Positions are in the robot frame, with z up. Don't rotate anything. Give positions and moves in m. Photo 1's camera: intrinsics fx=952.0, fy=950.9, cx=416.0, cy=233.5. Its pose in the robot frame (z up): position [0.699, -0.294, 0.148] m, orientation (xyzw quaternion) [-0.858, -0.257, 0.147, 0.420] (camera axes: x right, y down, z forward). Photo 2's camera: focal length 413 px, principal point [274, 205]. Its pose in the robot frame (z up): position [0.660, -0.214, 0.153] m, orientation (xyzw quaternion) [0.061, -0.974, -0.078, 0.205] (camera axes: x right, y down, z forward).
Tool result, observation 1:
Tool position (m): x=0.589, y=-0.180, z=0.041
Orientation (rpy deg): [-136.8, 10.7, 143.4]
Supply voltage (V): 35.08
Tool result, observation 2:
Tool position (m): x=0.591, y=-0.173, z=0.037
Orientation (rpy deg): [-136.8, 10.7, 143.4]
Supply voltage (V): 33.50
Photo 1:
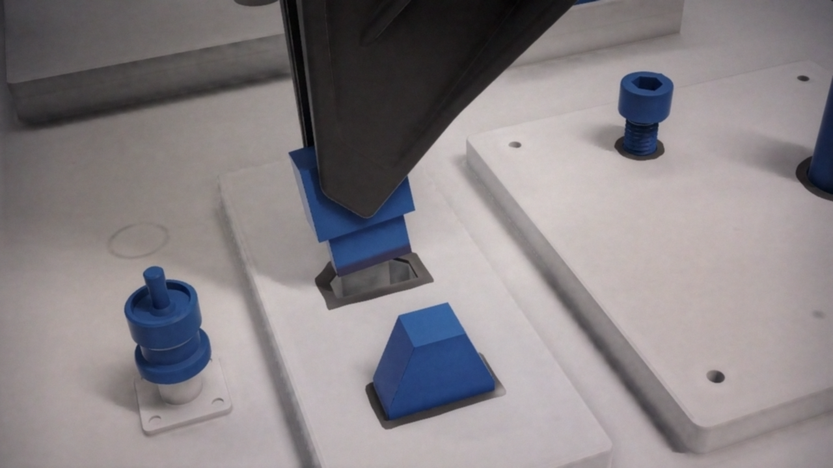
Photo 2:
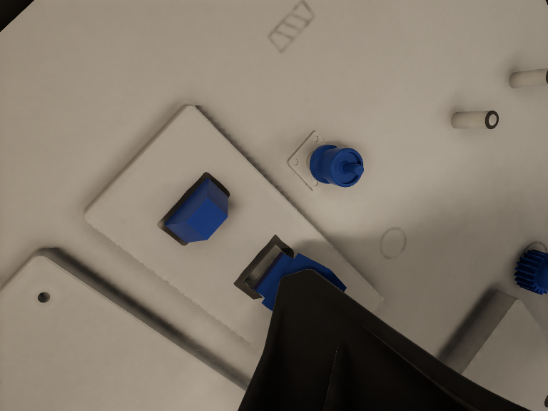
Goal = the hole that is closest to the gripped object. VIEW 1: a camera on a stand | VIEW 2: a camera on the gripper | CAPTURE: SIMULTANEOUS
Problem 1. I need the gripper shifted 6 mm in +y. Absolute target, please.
x=0.591, y=-0.167, z=0.037
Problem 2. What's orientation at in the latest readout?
[-136.8, 10.7, 143.4]
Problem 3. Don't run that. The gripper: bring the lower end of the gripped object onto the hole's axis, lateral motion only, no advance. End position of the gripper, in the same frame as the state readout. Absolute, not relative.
x=0.591, y=-0.173, z=0.037
